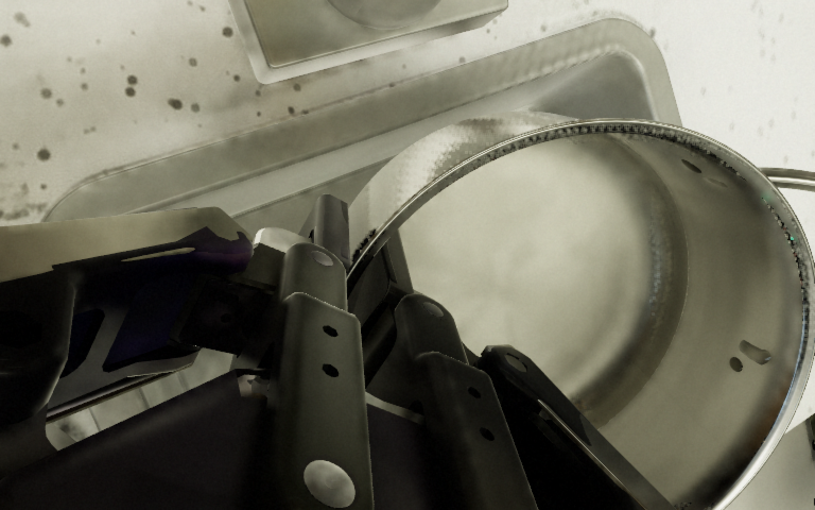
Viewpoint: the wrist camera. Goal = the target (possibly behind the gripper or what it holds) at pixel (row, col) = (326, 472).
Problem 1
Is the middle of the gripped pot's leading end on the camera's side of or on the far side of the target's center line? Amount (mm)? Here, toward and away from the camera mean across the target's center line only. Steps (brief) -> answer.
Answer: Leading end at [496, 289], target at [472, 326]
Gap along the axis ≈ 28.8 mm
Pushed straight in, it lands at [456, 283]
Its miss has a component of 24.0 px towards the camera
Scale that way ≈ 2.37 px/mm
Offset = 24.0 / 2.37 = 10.1 mm
Answer: 10.1 mm to the camera's side
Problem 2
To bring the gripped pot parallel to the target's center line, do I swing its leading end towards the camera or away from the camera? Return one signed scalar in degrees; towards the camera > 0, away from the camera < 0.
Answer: 7
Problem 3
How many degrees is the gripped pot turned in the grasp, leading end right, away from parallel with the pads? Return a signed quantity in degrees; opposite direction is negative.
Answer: -1
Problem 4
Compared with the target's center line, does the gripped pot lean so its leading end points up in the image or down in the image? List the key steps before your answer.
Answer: Leading end at [496, 289]
50 mm back along its center line: [557, 365]
If it were straight, that would be at [595, 303]
The difference has a component of 68.8 px down in the image
At about 3.89 px/mm, that's 68.8 / 3.89 = 17.7 mm
Its rear end leans asin(17.7 / 50) = 21° that way, so its leading end points up in the image
Answer: Up
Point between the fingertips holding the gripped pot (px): [339, 243]
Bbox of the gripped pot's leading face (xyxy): [339, 131, 642, 423]
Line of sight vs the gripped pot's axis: 30°
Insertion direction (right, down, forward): [-0.39, -0.02, 0.92]
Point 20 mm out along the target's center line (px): [500, 333]
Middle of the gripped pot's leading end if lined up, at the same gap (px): [514, 336]
